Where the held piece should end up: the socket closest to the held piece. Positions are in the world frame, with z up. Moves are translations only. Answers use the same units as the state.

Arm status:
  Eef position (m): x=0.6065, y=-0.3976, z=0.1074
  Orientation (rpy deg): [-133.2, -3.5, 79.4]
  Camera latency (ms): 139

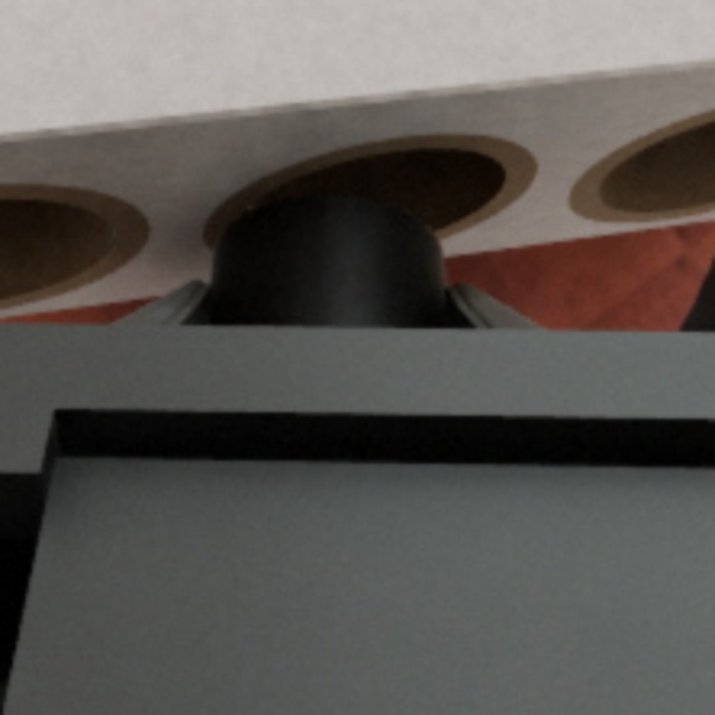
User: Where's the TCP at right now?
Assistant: x=0.6065, y=-0.3976, z=0.1074
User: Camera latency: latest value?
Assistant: 139 ms
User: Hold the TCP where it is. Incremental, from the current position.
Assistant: x=0.0000, y=0.0000, z=0.0000
